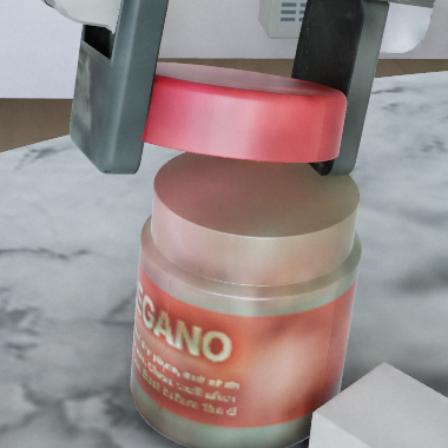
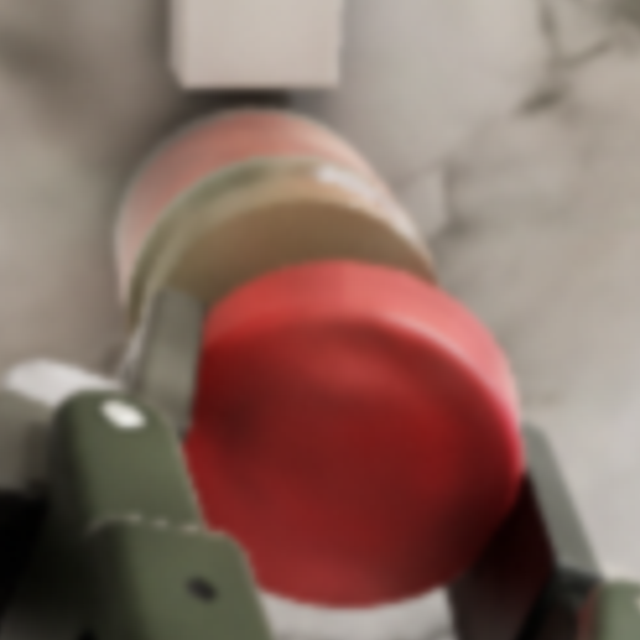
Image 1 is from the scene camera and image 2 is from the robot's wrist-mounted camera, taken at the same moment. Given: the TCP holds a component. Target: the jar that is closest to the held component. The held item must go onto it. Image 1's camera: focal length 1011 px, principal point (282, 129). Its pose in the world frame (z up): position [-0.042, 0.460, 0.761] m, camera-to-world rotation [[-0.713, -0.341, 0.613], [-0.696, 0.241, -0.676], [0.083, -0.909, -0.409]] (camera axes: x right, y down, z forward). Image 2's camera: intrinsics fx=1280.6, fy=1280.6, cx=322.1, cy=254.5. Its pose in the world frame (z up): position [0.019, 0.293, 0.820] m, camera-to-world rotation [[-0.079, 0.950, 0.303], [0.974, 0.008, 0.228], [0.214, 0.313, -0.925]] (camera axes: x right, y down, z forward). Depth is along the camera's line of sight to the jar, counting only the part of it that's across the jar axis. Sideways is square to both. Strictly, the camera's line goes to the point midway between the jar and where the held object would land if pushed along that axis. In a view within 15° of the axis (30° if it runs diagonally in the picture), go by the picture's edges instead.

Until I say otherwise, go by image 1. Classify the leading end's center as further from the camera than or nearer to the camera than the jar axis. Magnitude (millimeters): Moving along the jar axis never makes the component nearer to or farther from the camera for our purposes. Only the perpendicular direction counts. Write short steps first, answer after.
Image 1: leading end at (226, 139), jar at (257, 184)
Image 2: leading end at (344, 415), jar at (301, 349)
Let g be the gap along the axis, d the offset away from image 1's camera, and s the offset to the right in image 1
s ≈ -6.8 mm
In image 1 it looks 8.3 mm out along the axis: 0.89 g + 0.46 d + 0.01 s = 8.3
In image 2 it looks 0.9 mm across the axis (right is positive): -0.97 d - 0.26 s = 0.9
Solving: g = 8.9 mm, d = 0.9 mm
Final answer: further, 0.9 mm

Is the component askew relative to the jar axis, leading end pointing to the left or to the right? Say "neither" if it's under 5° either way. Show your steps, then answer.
Leading end at (226, 139)
10 mm back along its center line: (233, 89)
If it were straight, that would be at (229, 92)
The difference has a component of 3.0 px to the right
At about 5.14 px/mm, that's 3.0 / 5.14 = 0.6 mm
Its rear end leans asin(0.6 / 10) = 3° that way, so its leading end points to the left
Final answer: neither

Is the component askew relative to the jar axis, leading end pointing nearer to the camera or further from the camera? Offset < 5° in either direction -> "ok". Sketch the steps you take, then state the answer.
If it were straight, the component would be seen about 65° from end-on
It's seen about 81° from end-on
Its rear end leans 81 - 65 = 16° further from the camera, so its leading end points nearer to the camera
Final answer: nearer
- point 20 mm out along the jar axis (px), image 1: (265, 92)
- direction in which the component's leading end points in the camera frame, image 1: [-0.14, 0.98, 0.13]
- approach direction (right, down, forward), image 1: [-0.08, 0.91, 0.41]
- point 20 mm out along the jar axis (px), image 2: (335, 414)
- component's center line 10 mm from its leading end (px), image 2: (342, 461)
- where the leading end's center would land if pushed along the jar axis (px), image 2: (328, 386)
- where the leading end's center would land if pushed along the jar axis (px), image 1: (224, 180)

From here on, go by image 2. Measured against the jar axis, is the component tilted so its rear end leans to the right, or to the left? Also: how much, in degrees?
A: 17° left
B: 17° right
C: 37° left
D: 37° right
A
